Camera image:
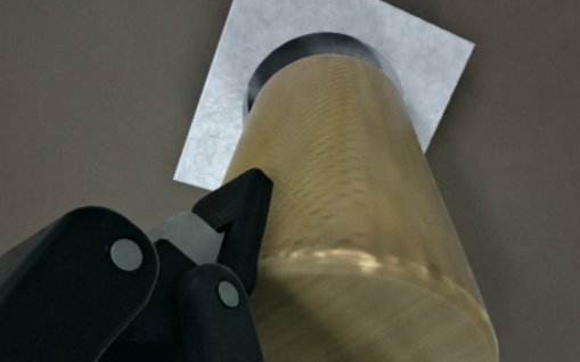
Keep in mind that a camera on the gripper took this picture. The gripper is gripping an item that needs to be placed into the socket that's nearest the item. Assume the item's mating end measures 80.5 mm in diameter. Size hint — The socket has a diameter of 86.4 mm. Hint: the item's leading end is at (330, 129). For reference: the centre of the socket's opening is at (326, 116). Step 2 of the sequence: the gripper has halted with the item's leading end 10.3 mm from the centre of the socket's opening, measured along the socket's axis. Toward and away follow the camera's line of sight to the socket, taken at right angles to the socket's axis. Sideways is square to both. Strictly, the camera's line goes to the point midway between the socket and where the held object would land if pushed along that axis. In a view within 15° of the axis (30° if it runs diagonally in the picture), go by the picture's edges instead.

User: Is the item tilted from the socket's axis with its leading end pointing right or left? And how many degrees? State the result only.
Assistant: 10° right
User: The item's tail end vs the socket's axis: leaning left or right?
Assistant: Left
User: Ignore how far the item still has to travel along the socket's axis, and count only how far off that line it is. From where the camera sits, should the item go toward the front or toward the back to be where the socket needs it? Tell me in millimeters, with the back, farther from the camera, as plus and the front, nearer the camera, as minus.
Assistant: -4.6 mm
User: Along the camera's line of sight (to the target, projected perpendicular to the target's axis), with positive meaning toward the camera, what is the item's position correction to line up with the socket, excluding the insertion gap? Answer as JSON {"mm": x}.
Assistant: {"mm": 4.6}
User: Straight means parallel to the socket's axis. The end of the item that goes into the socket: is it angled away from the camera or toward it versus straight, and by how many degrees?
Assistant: Toward the camera, 8°
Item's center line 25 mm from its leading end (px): (330, 155)
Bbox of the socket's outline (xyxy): [242, 32, 404, 190]
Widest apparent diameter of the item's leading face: 158 px
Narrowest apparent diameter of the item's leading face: 140 px
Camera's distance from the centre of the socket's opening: 22.2 cm
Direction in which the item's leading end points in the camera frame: [-0.07, -0.47, 0.88]
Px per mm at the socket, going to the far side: 1.8
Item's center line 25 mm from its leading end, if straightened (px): (336, 145)
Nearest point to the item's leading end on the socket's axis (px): (328, 121)
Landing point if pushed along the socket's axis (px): (328, 124)
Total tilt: 13°
